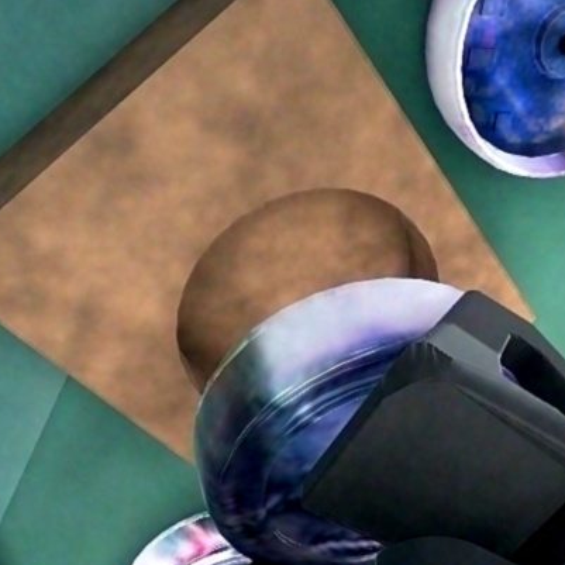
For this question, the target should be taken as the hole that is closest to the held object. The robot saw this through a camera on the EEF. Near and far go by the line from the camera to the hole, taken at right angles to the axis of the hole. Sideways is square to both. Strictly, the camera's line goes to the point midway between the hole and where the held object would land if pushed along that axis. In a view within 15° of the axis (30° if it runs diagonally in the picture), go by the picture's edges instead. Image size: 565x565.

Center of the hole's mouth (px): (315, 320)
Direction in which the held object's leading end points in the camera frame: [-0.32, -0.74, 0.59]
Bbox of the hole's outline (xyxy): [177, 188, 438, 432]
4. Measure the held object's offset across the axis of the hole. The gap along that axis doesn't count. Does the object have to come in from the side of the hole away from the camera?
No
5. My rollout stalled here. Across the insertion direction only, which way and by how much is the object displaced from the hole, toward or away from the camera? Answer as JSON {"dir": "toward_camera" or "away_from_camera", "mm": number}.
{"dir": "toward_camera", "mm": 17.3}
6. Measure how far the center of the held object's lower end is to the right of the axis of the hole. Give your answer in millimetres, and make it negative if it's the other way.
-2.0
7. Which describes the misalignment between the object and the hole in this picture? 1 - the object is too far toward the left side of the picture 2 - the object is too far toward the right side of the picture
1
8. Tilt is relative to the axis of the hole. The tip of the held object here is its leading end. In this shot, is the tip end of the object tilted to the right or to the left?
It's tilted to the right.
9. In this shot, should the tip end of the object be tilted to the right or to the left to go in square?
It should be tilted to the left.
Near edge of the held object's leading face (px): (288, 303)
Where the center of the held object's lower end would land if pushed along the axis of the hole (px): (274, 272)
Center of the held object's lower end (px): (361, 409)
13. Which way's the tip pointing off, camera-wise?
Toward the camera.
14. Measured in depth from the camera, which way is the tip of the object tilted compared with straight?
Toward the camera
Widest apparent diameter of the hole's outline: 275 px
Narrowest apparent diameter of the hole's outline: 229 px
